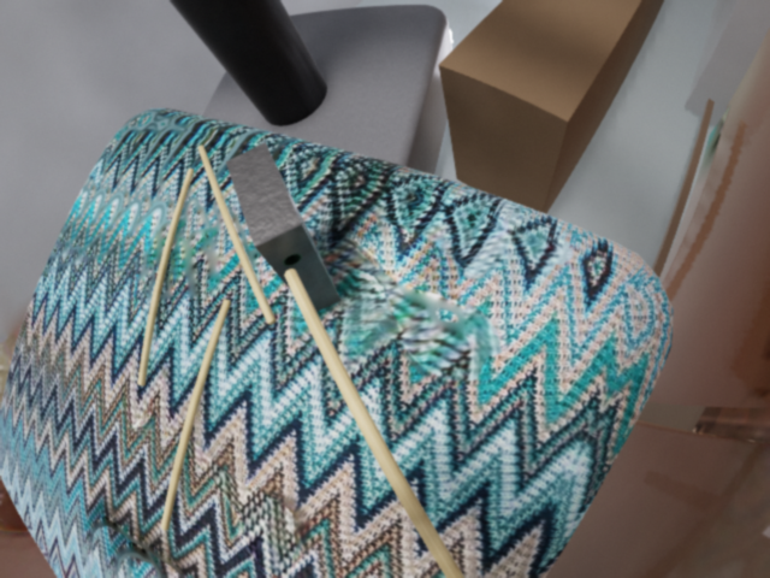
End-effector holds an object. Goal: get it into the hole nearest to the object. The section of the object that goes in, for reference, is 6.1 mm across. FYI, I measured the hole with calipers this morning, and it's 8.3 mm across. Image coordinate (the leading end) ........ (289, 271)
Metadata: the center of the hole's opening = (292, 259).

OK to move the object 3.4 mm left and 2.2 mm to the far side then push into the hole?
No. That move goes the wrong way. Tilt the object's rear end 2° left, pivoting on its leading end. Move the object 3.4 mm right and 2.2 mm to the far side. Then guide it straight in.

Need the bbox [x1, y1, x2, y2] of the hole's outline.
[284, 254, 300, 265]

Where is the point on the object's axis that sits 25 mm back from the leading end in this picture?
(311, 317)

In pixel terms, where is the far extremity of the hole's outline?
(294, 263)

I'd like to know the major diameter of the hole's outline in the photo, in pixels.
18

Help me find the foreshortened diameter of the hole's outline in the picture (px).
9

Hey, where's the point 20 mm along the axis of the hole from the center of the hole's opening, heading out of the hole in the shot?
(307, 295)

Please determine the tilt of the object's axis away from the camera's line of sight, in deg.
63

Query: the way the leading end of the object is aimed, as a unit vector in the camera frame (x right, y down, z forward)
[-0.47, -0.83, 0.30]

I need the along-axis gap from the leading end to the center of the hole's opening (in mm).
6.1

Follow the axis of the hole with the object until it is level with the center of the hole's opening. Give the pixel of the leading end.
(285, 260)

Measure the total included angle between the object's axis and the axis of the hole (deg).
3
